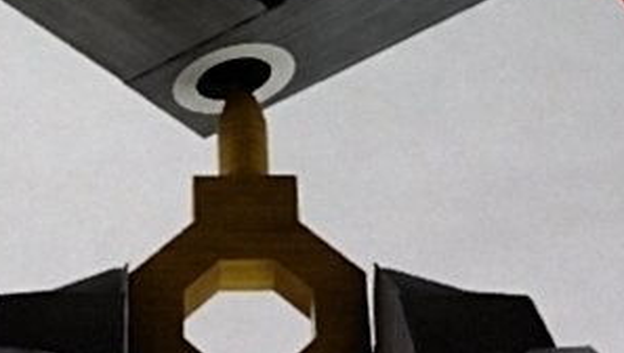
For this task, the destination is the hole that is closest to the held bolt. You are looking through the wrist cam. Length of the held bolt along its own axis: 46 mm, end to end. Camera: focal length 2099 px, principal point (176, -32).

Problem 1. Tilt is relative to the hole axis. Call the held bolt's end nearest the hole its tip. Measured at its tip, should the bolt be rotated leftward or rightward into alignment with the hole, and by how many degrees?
Leftward, 11°

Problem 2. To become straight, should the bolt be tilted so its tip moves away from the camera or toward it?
It should be tilted so its tip moves toward the camera.

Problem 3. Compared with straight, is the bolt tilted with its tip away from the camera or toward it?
It's tilted with its tip away from the camera.

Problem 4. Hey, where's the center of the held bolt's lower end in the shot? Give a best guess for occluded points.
(241, 99)

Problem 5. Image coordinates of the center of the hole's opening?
(234, 78)

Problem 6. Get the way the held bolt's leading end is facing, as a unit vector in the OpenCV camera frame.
[0.00, -0.72, 0.69]

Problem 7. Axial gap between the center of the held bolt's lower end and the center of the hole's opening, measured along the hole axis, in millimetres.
3.0 mm

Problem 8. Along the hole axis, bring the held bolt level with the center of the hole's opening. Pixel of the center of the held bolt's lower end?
(235, 78)
